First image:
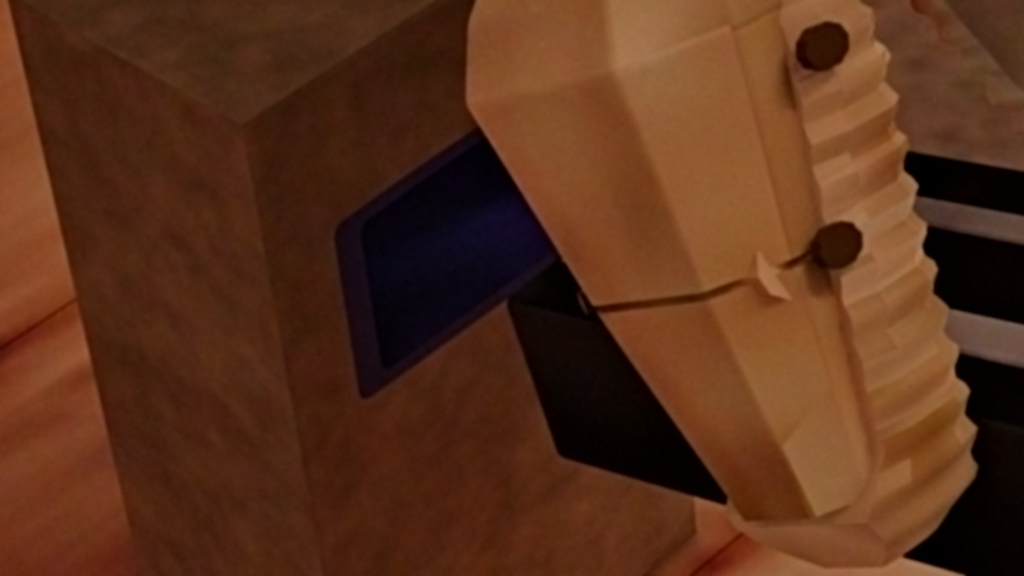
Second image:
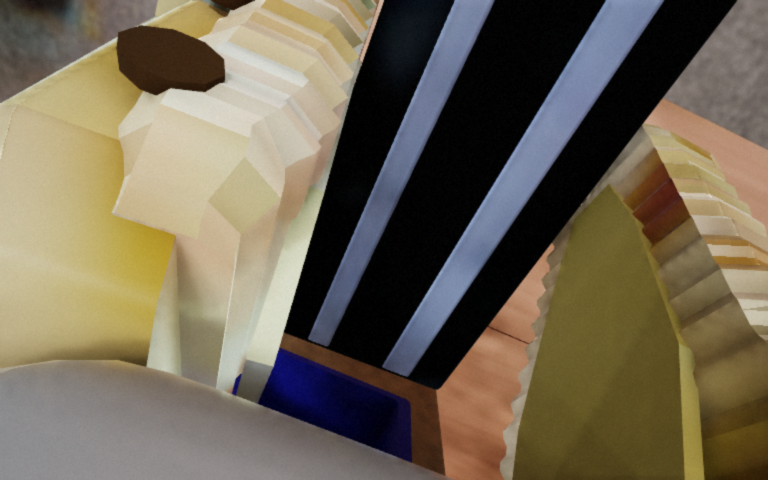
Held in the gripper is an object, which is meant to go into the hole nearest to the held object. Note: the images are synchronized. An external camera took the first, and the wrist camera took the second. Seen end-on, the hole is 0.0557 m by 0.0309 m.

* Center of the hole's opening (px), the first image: (495, 212)
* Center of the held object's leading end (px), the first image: (647, 285)
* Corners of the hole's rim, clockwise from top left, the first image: (358, 223), (607, 54), (620, 203), (382, 373)
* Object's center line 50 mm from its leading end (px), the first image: (890, 342)
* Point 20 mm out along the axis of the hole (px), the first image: (584, 261)
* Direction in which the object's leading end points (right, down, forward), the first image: [-0.67, -0.16, 0.72]
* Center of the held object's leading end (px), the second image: (363, 327)
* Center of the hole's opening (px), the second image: (326, 400)
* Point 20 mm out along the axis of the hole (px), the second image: (348, 356)
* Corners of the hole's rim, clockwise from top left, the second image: (264, 346), (398, 400), (397, 462), (236, 399)
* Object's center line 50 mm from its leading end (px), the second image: (427, 206)
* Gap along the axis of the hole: 33 mm
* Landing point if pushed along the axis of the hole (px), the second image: (324, 403)
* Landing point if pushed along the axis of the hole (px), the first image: (495, 202)
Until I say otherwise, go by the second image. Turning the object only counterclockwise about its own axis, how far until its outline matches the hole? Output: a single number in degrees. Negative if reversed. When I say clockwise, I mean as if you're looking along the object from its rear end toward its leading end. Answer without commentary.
-0.6
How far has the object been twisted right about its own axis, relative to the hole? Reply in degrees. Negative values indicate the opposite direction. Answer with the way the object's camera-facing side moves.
0.6
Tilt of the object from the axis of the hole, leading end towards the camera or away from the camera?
Away
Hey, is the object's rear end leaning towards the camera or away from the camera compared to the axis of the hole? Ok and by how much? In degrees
Towards, 15.8°
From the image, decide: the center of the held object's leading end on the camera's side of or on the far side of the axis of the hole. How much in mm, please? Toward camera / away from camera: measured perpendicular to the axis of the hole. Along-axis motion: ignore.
Camera's side, 2 mm
